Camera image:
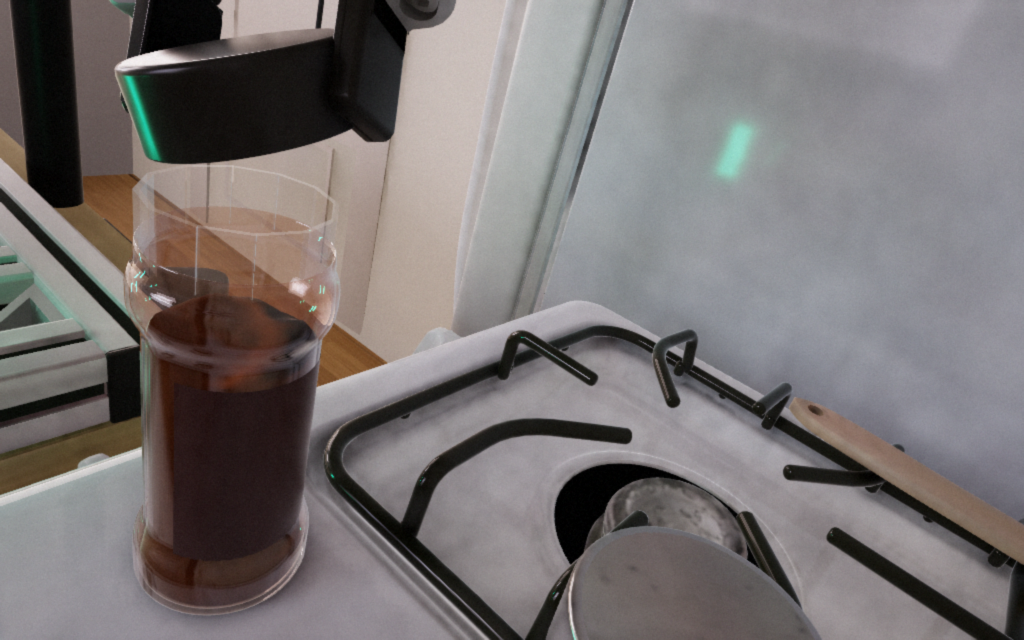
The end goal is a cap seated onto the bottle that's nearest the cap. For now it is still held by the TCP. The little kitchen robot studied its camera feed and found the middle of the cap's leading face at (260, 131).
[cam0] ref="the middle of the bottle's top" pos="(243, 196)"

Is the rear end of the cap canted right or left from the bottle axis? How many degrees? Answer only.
left, 19.7°
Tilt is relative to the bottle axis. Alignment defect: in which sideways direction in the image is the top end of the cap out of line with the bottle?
Left
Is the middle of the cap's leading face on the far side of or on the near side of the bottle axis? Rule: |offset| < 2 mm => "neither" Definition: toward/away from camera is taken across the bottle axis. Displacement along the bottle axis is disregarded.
far side
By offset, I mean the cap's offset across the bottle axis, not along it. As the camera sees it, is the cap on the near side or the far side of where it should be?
the far side
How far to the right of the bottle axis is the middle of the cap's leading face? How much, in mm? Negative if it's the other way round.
3
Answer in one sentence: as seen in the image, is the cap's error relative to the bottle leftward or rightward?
Its error is rightward.
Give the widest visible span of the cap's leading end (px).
225 px
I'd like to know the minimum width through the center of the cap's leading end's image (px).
43 px
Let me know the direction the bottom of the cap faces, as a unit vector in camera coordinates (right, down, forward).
[0.11, 0.86, 0.50]
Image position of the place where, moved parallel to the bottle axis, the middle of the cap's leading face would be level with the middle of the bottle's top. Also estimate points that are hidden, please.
(257, 185)
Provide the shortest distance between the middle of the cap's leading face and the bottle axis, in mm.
9 mm
